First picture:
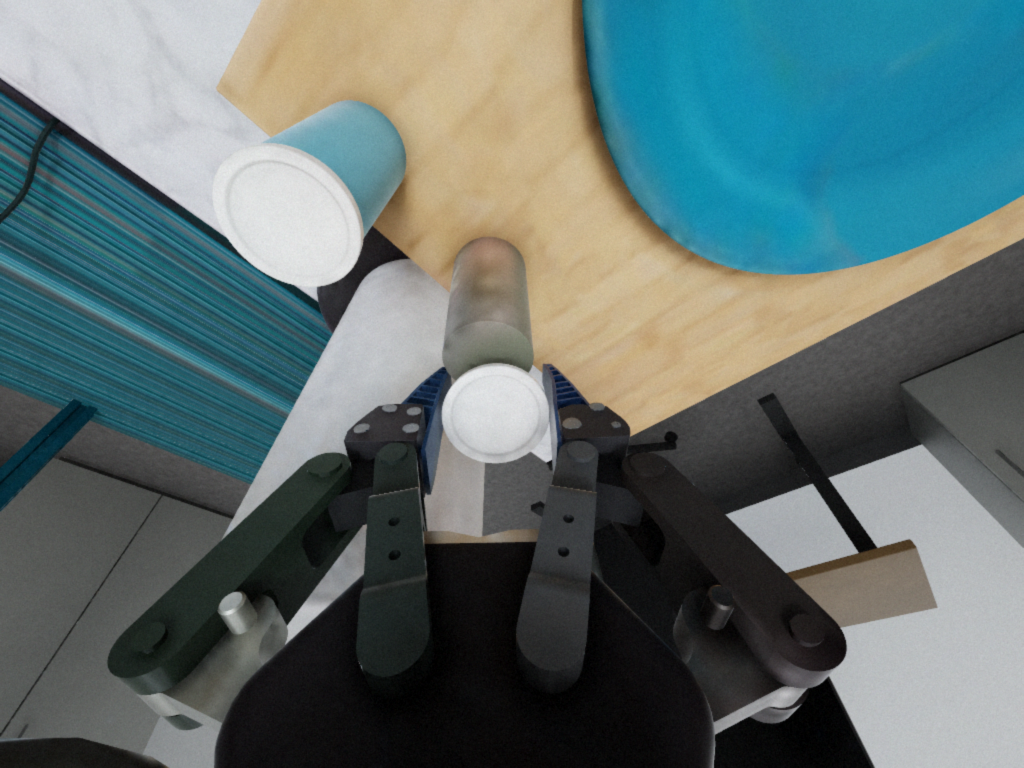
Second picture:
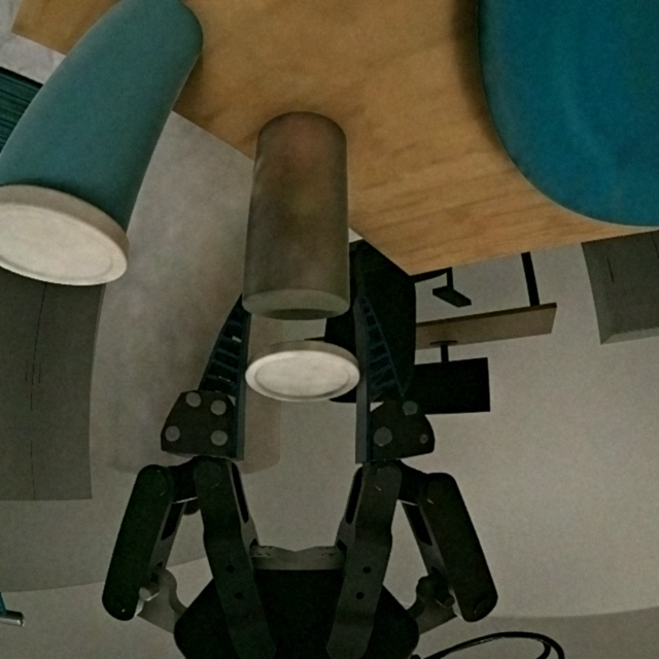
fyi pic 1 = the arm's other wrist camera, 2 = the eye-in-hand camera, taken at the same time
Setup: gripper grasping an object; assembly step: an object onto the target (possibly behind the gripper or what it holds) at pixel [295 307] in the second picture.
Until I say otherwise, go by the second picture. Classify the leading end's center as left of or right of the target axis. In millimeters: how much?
2.8 mm right
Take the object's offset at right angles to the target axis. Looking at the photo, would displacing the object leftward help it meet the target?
Yes
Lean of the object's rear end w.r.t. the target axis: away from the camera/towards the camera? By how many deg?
21.8° towards
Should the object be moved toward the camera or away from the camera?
toward the camera
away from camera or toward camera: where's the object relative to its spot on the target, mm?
away from camera, 10.3 mm
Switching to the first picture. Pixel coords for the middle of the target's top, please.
[488, 359]
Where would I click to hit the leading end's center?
[496, 412]
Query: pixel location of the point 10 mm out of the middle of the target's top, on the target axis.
[488, 375]
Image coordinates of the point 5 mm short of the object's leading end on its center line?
[496, 417]
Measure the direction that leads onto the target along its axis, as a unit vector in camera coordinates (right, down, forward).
[-0.03, -0.69, 0.73]
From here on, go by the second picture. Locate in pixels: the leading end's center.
[302, 369]
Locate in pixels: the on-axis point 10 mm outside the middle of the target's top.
[295, 335]
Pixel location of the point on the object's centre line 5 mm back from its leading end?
[302, 381]
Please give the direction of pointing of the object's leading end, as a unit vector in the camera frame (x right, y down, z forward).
[-0.03, -0.83, 0.56]
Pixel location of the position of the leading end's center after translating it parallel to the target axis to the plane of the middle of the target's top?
[303, 315]
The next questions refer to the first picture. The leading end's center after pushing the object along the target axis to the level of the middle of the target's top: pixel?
[496, 377]
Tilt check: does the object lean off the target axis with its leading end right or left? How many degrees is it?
1.7° right
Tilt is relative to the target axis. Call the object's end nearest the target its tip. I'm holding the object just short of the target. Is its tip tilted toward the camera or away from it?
Away from the camera.
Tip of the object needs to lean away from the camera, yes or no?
No
